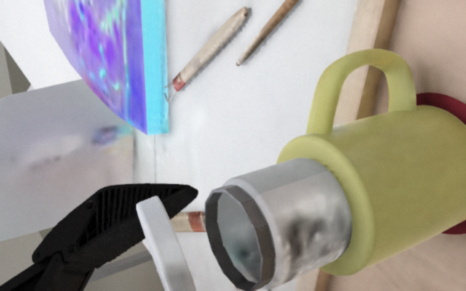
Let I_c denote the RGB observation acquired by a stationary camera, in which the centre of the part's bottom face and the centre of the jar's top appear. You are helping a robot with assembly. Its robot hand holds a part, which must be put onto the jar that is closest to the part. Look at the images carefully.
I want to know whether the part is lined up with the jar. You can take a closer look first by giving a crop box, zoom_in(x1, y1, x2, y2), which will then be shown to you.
zoom_in(100, 71, 320, 291)
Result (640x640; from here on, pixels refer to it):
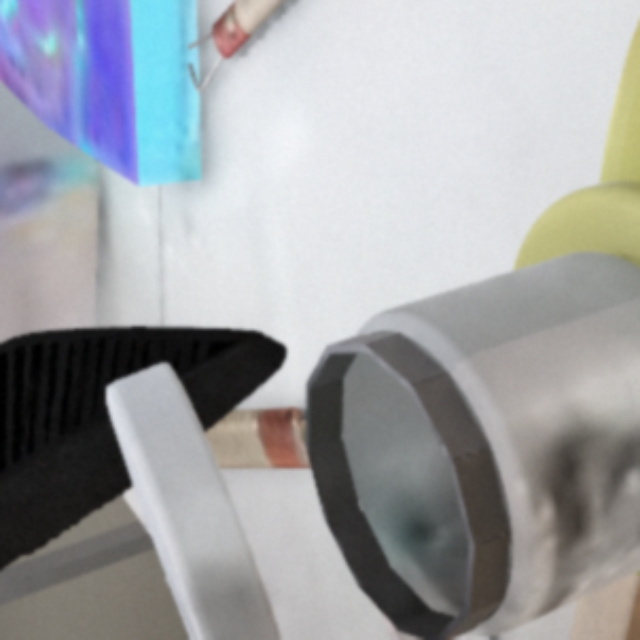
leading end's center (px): [228, 533]
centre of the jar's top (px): [382, 492]
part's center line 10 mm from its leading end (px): [170, 556]
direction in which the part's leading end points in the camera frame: [0.91, -0.33, 0.25]
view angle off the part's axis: 86°
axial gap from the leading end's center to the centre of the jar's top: 26.6 mm
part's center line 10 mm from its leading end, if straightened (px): [172, 554]
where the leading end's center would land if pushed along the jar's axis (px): [365, 481]

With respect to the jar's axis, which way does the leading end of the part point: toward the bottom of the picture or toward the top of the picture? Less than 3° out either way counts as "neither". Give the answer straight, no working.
neither

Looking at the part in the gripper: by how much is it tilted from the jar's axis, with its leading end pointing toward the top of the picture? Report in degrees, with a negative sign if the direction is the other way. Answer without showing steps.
2

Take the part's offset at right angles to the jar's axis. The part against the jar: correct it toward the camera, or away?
toward the camera

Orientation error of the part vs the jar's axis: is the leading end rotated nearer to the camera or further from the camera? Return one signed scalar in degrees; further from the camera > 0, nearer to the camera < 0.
-16
